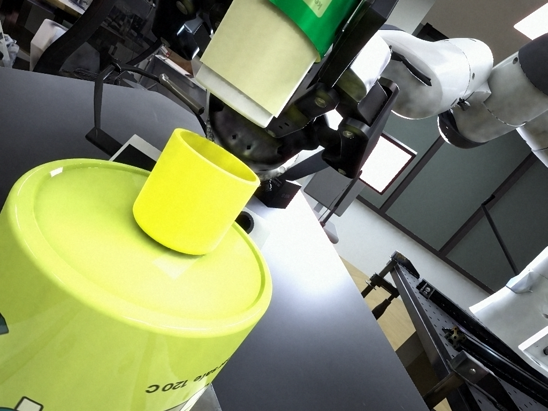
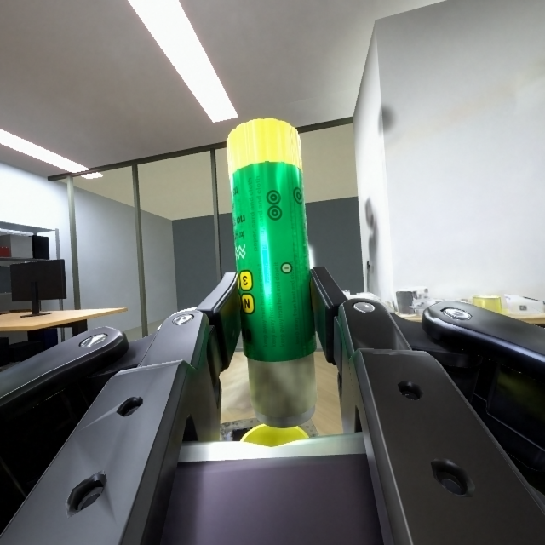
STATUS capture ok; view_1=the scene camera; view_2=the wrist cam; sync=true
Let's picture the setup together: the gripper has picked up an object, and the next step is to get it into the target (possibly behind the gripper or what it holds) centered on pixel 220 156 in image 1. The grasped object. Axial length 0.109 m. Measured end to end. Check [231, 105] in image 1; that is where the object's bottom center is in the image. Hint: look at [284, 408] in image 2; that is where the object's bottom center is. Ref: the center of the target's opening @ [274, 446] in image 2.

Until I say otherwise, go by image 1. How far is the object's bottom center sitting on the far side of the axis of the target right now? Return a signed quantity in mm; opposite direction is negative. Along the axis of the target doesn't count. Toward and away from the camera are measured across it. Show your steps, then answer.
Image 1: bottom at [231, 105], target at [220, 156]
Image 2: bottom at [284, 408], target at [274, 446]
Let g be the gap along the axis, d the offset away from image 1's camera, and s the offset to the right in image 1
s ≈ -5.2 mm
In image 1 it looks 14.9 mm out along the axis: 0.98 g + 0.2 d + 0.01 s = 14.9
In image 2 it looks 11.8 mm out along the axis: 0.79 g - 0.61 d - 0.05 s = 11.8
Solving: g = 15.1 mm, d = 0.7 mm
Answer: 0.7
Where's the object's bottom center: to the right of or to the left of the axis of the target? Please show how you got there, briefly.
Bottom at [231, 105], target at [220, 156]
Gap along the axis ≈ 15.1 mm
Pushed straight in, it lands at [206, 146]
Its miss has a component of 17.1 px left
Scale that way ≈ 3.26 px/mm
Offset = 17.1 / 3.26 = 5.2 mm
Answer: left
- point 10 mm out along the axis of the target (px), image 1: [236, 129]
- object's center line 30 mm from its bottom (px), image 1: [289, 11]
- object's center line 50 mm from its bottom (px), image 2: [274, 286]
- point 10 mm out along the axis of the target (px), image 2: [272, 422]
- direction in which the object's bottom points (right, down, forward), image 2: [0.08, 1.00, -0.02]
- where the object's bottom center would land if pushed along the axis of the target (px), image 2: [287, 445]
